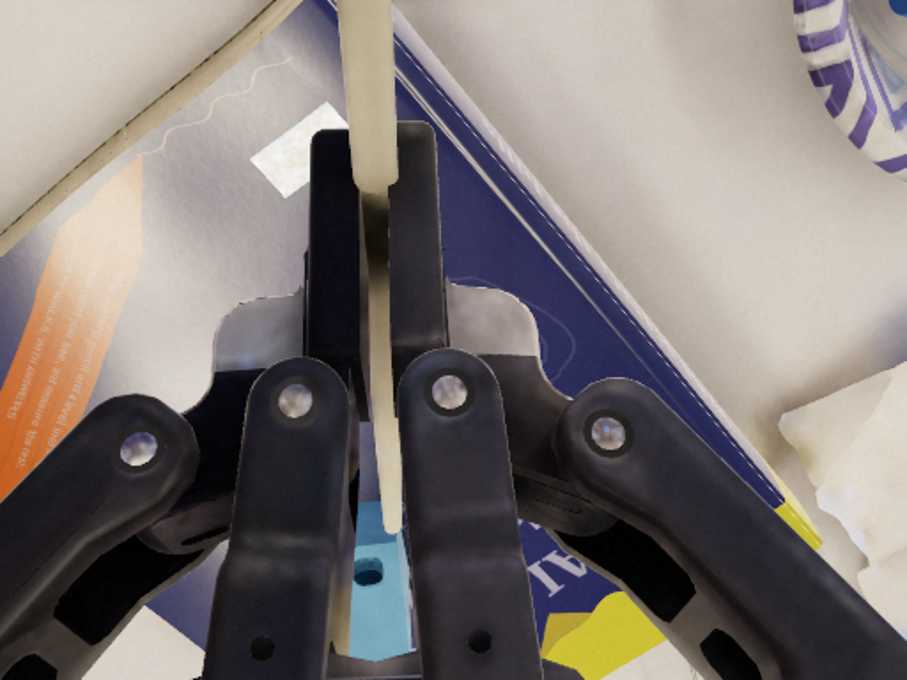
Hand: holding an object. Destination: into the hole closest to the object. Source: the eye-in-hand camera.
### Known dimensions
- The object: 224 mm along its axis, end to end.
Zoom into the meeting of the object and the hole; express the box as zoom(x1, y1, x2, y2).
zoom(300, 460, 480, 640)
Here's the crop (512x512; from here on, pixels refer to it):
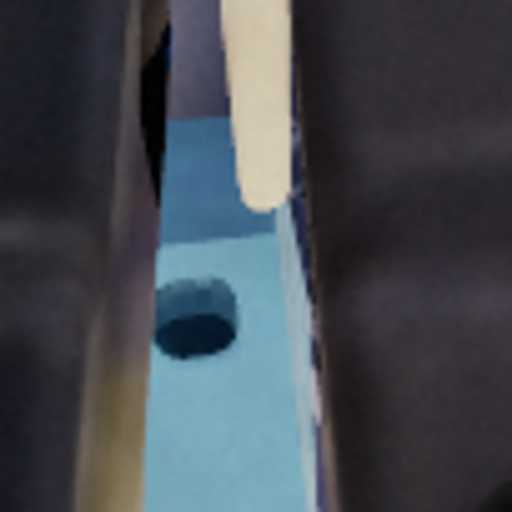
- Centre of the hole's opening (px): (193, 317)
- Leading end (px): (265, 194)
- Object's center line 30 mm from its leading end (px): (257, 66)
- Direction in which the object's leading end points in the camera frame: [-0.03, 0.49, 0.87]
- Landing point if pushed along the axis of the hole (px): (263, 296)
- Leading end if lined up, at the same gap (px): (187, 216)
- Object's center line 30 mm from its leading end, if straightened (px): (266, 75)
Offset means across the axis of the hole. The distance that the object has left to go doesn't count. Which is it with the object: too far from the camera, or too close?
Too far from the camera, 1.7 mm.
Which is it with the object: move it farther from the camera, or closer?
Move it closer to the camera, 1.7 mm.
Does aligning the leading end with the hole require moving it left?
Yes
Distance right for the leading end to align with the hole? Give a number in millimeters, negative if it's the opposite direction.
-6.8
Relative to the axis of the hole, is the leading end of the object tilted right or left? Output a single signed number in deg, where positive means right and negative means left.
1
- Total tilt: 2°
